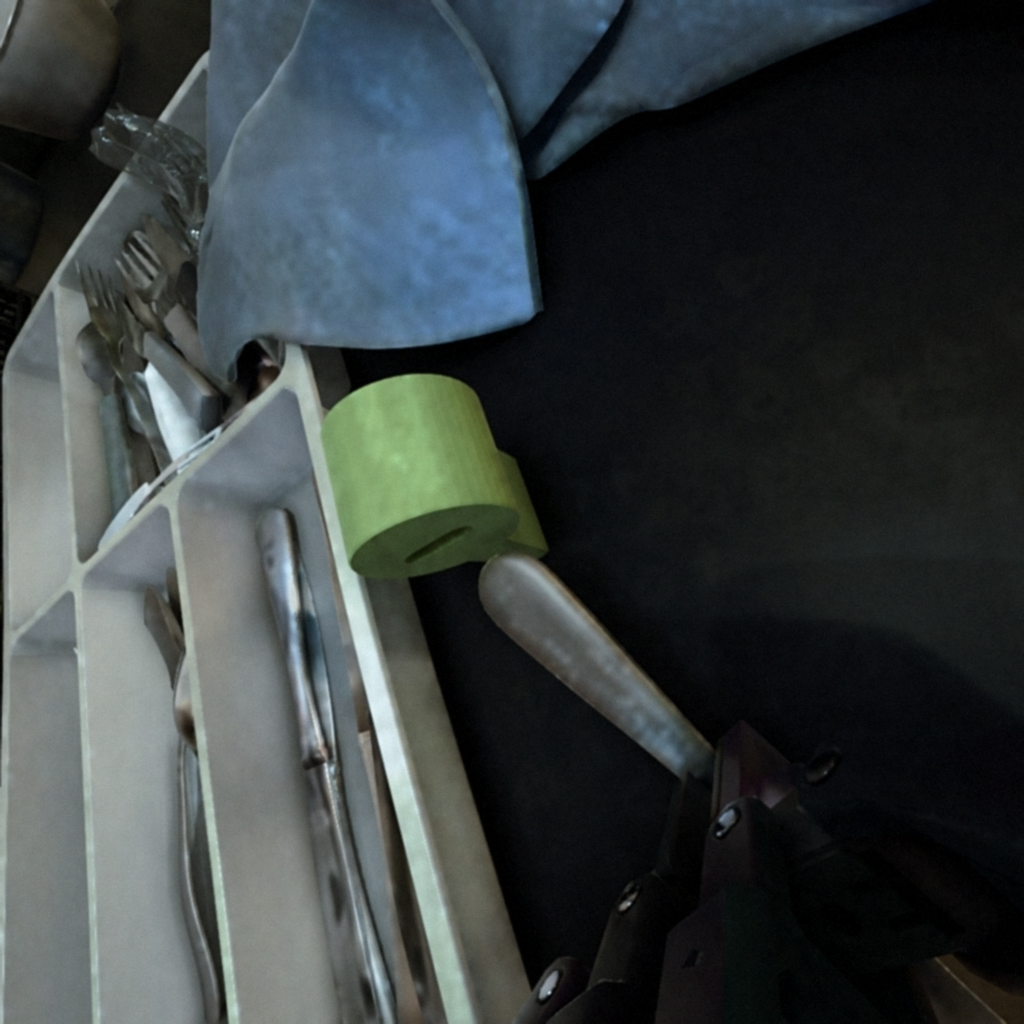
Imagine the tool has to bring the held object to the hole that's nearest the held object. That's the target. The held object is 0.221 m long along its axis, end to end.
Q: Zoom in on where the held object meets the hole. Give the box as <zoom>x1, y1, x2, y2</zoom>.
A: <zoom>260, 440, 770, 950</zoom>
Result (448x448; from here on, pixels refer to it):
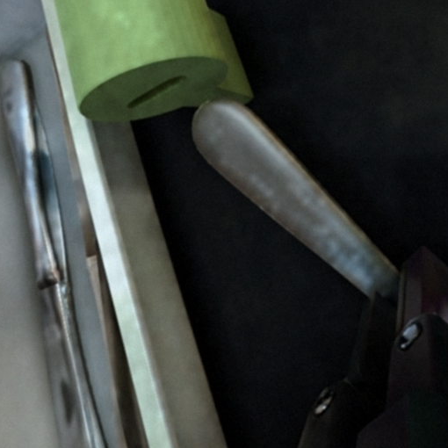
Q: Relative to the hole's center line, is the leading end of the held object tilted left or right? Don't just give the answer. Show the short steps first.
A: Leading end at (199, 108)
50 mm back along its center line: (328, 232)
If it were straight, that would be at (255, 283)
The difference has a component of 85.8 px right
At about 3.73 px/mm, that's 85.8 / 3.73 = 23.0 mm
Its rear end leans asin(23.0 / 50) = 27° that way, so its leading end points left
So: Left
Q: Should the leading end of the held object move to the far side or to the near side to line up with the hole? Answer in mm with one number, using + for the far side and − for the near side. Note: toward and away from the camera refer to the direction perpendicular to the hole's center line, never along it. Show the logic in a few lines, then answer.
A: Leading end at (199, 108), hole at (156, 92)
Gap along the axis ≈ 8.2 mm
Pushed straight in, it lands at (191, 83)
Its miss has a component of 1.8 px to the far side
Scale that way ≈ 1.11 px/mm
Offset = 1.8 / 1.11 = 1.6 mm
So: -1.6
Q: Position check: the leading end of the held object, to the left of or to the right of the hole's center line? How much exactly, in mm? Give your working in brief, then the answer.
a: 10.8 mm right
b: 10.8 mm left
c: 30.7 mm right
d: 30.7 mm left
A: Leading end at (199, 108), hole at (156, 92)
Gap along the axis ≈ 8.2 mm
Pushed straight in, it lands at (191, 83)
Its miss has a component of 36.1 px right
Scale that way ≈ 3.33 px/mm
Offset = 36.1 / 3.33 = 10.8 mm
So: a
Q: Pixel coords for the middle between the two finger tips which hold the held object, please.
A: (425, 301)
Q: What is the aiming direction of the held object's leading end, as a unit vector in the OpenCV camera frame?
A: [-0.71, -0.65, 0.27]
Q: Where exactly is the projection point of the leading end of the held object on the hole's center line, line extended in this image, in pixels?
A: (163, 117)
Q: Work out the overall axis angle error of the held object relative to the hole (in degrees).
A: 27°
